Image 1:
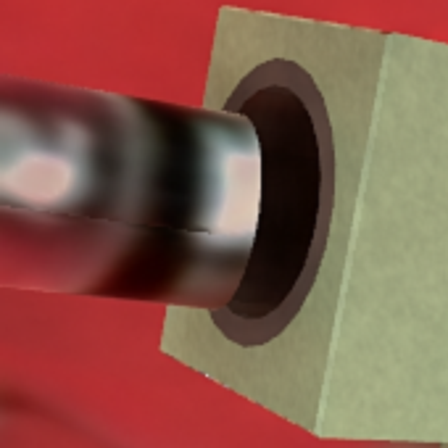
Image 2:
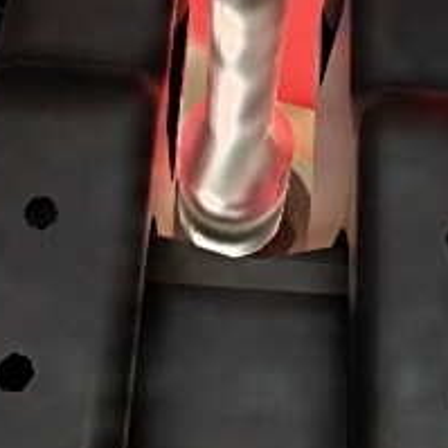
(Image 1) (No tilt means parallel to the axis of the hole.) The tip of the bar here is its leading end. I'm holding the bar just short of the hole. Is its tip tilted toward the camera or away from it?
Toward the camera.
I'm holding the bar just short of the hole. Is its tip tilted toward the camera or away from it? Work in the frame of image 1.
Toward the camera.
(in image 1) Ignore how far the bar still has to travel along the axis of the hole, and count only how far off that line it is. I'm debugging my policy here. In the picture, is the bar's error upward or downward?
Downward
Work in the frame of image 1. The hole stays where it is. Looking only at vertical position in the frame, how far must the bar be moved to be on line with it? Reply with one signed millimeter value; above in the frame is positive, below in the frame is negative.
+2 mm
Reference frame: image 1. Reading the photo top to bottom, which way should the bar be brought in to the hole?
Toward the top
